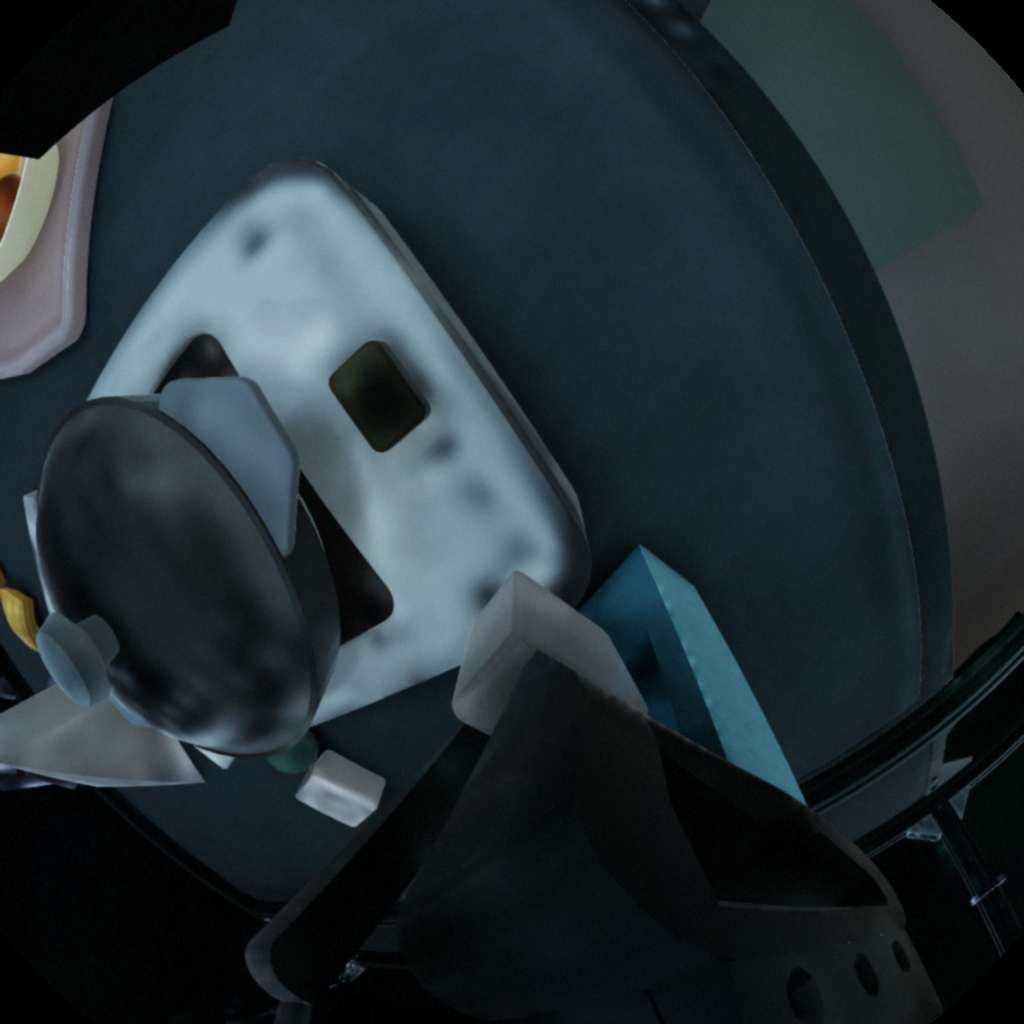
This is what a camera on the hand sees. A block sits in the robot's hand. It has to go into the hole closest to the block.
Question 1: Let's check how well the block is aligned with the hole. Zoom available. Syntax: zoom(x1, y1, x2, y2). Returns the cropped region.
zoom(410, 550, 720, 860)
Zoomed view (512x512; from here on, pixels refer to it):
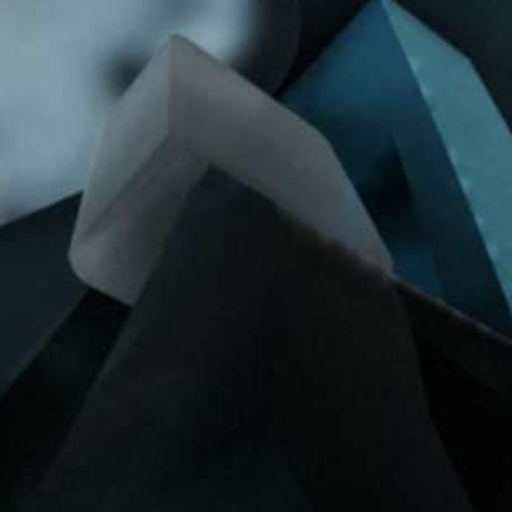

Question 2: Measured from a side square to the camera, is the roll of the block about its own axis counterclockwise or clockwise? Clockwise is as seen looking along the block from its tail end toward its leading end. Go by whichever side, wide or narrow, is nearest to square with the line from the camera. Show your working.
Across its leading end, its midline runs from [267, 291] to [359, 194]
Square to the camera, that would run from [275, 304] to [348, 184]
So it's rolled about 23° clockwise
=> Clockwise

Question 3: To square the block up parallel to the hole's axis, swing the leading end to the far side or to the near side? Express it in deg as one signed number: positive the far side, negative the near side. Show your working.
Leading end at [312, 244]
30 mm back along its center line: [157, 152]
If it were straight, that would be at [154, 151]
The difference has a component of 2.2 px to the near side
At about 2.02 px/mm, that's 2.2 / 2.02 = 1.1 mm
Its tail end leans asin(1.1 / 30) = 2° that way, so its leading end points to the far side
=> -2

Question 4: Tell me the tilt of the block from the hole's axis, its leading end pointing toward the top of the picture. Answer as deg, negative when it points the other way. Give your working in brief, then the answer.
Leading end at [312, 244]
30 mm back along its center line: [157, 152]
If it were straight, that would be at [154, 151]
The difference has a component of 0.2 px toward the top of the picture
At about 7.01 px/mm, that's 0.2 / 7.01 = 0.0 mm
Its tail end leans asin(0.0 / 30) = 0° that way
=> 0

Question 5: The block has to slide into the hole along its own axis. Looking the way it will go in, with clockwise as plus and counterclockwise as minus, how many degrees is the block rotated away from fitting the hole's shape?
-10°

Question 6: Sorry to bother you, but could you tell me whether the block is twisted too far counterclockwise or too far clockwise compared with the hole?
Counterclockwise

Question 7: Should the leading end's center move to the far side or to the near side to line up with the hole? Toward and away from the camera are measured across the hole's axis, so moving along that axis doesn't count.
Near side

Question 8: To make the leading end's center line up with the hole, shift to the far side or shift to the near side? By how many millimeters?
1.9 mm to the near side

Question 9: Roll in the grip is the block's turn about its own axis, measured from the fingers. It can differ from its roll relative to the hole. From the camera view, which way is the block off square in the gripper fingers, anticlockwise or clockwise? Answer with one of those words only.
anticlockwise
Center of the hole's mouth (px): [363, 260]
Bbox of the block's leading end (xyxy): [248, 136, 401, 376]
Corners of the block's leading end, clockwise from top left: [327, 136], [401, 271], [291, 376], [248, 224]
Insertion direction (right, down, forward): [0.81, 0.57, 0.14]
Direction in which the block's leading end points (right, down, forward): [0.80, 0.58, 0.18]
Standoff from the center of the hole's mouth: 8.5 mm
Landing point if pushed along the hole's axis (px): [351, 266]
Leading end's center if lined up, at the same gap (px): [324, 238]
